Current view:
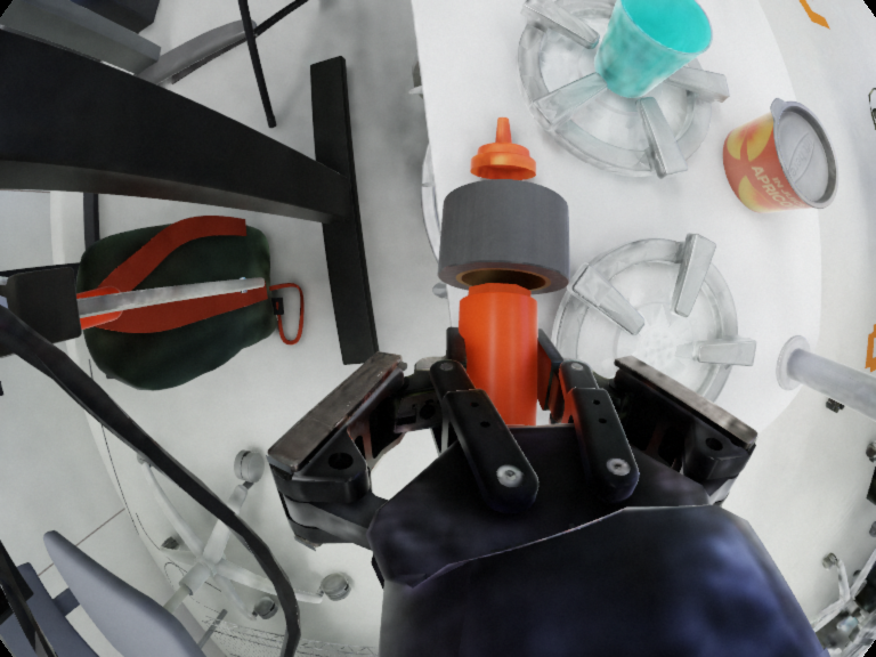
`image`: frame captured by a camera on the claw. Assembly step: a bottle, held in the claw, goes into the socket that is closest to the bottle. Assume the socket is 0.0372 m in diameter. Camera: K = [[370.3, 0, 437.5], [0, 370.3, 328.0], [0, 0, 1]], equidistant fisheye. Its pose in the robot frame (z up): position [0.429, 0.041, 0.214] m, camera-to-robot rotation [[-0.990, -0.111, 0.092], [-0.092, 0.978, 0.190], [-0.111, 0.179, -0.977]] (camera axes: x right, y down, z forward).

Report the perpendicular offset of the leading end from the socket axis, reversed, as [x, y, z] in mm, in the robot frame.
[-1.3, -2.3, 7.2]

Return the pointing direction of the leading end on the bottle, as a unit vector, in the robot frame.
[0.07, -0.93, -0.36]

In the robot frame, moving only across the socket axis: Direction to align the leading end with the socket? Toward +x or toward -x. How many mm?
1.3 mm -x

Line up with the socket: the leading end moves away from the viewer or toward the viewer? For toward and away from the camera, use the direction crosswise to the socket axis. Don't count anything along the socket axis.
toward

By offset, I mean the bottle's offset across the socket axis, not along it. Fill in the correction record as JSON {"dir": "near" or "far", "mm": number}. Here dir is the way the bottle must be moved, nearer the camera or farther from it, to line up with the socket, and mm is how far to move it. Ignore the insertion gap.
{"dir": "near", "mm": 7.4}

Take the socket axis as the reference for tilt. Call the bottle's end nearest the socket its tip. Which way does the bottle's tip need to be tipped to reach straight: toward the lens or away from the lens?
Toward the lens, by 4°.

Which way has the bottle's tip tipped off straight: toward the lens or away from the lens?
Away from the lens, by 4°.

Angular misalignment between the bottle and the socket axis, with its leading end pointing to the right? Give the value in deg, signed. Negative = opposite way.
-2

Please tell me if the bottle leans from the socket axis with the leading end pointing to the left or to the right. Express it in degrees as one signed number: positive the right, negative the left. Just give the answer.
-2

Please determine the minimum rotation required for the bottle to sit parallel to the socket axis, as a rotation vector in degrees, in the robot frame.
[-4, 0, -1]

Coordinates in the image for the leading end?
[498, 292]

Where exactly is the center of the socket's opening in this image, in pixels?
[503, 281]

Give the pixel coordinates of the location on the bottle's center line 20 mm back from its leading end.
[497, 335]

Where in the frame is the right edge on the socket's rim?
[545, 283]

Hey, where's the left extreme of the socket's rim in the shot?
[461, 279]

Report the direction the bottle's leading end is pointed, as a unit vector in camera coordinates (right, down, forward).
[0.06, -0.98, 0.18]

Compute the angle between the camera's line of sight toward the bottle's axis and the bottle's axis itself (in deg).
74

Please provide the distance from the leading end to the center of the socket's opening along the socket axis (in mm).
3.5

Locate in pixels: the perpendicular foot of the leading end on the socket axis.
[503, 289]

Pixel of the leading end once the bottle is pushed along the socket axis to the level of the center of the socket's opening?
[498, 285]
